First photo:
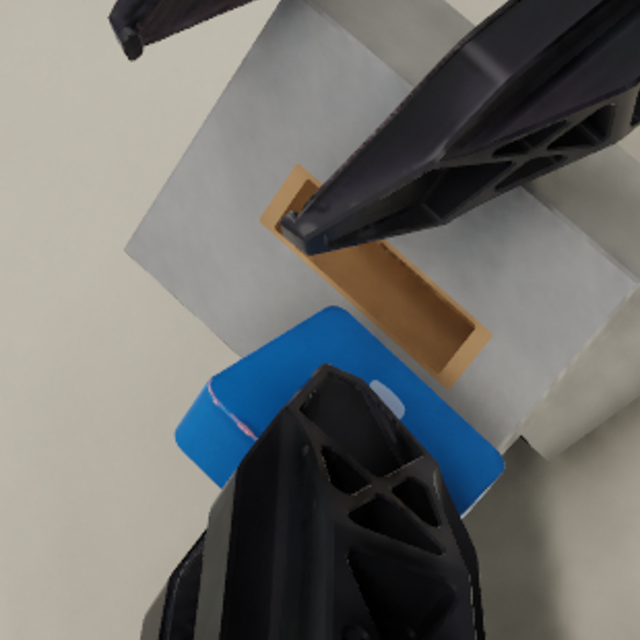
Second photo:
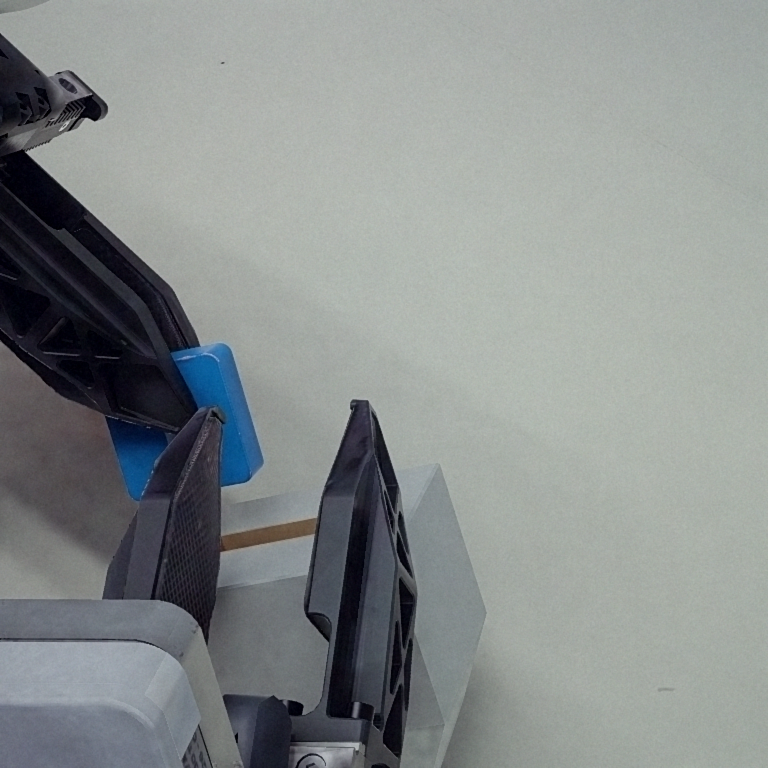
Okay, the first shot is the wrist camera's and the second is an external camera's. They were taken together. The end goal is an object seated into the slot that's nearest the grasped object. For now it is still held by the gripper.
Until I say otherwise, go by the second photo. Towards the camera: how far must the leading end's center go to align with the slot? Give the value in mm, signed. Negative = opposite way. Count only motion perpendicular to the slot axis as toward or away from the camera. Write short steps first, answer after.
The second photo: leading end at (199, 486), slot at (276, 533)
The first photo: leading end at (405, 402), slot at (372, 276)
Let g be the gap along the axis, d the offset away from the second photo's camera, and s the offset to the right in the second photo
s ≈ -13.5 mm
In the second photo it looks 16.6 mm out along the axis: 0.94 g + 0.33 d + 0.01 s = 16.6
In the first photo it looks 16.9 mm across the axis (down is positive): 0.71 d - 0.7 s = 16.9
Solving: g = 14.1 mm, d = 10.5 mm
=> 10.5
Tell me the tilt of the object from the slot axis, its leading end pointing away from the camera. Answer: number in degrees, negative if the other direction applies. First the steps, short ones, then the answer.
Leading end at (199, 486)
10 mm back along its center line: (187, 446)
If it were straight, that would be at (185, 447)
The difference has a component of 0.6 px away from the camera
At about 1.16 px/mm, that's 0.6 / 1.16 = 0.5 mm
Its tail end leans asin(0.5 / 10) = 3° that way, so its leading end points towards the camera
=> -3
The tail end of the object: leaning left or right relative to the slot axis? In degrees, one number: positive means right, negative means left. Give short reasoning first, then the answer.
Leading end at (199, 486)
10 mm back along its center line: (187, 446)
If it were straight, that would be at (185, 447)
The difference has a component of 2.2 px right
At about 4.28 px/mm, that's 2.2 / 4.28 = 0.5 mm
Its tail end leans asin(0.5 / 10) = 3° that way, so its leading end points left
=> 3
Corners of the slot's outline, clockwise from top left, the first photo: (307, 177), (477, 326), (438, 375), (273, 228)
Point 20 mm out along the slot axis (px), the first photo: (308, 314)
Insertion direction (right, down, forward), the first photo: [0.37, -0.21, 0.91]
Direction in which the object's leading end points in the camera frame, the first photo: [0.42, -0.24, 0.87]
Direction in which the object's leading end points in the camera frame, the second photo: [0.26, 0.94, 0.22]
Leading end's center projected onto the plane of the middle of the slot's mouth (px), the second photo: (218, 539)
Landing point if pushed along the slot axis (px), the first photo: (444, 369)
